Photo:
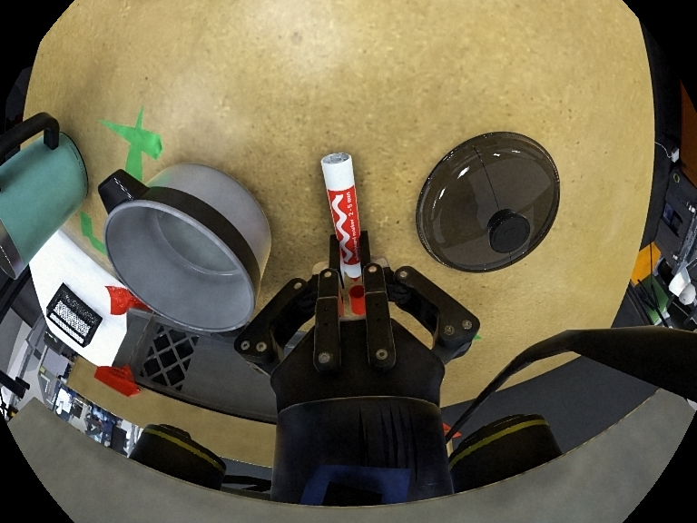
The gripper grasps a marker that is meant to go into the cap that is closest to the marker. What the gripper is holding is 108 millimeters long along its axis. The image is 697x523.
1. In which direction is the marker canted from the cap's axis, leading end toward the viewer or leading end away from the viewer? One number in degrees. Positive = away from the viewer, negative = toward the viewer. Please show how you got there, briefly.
If it were straight, the marker would be seen about 43° from end-on
It's seen about 42° from end-on
Its tail end leans 43 - 42 = 1° toward the viewer, so its leading end points away from the viewer
So: 1
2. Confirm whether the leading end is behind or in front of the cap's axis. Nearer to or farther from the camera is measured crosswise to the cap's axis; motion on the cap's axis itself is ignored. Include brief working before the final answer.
Leading end at (355, 280), cap at (357, 291)
Gap along the axis ≈ 12.5 mm
Pushed straight in, it lands at (357, 289)
Its miss has a component of 2.3 px away from the viewer
Scale that way ≈ 0.87 px/mm
Offset = 2.3 / 0.87 = 2.6 mm
So: Behind
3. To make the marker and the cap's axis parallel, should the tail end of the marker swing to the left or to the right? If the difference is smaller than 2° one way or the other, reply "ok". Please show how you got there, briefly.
Leading end at (355, 280)
50 mm back along its center line: (348, 234)
If it were straight, that would be at (347, 233)
The difference has a component of 0.4 px to the right
At about 1.4 px/mm, that's 0.4 / 1.4 = 0.3 mm
Its tail end leans asin(0.3 / 50) = 0° that way
So: ok
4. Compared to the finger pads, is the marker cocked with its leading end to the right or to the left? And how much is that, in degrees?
1° right
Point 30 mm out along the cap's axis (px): (353, 267)
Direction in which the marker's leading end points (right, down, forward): [0.13, 0.71, 0.70]
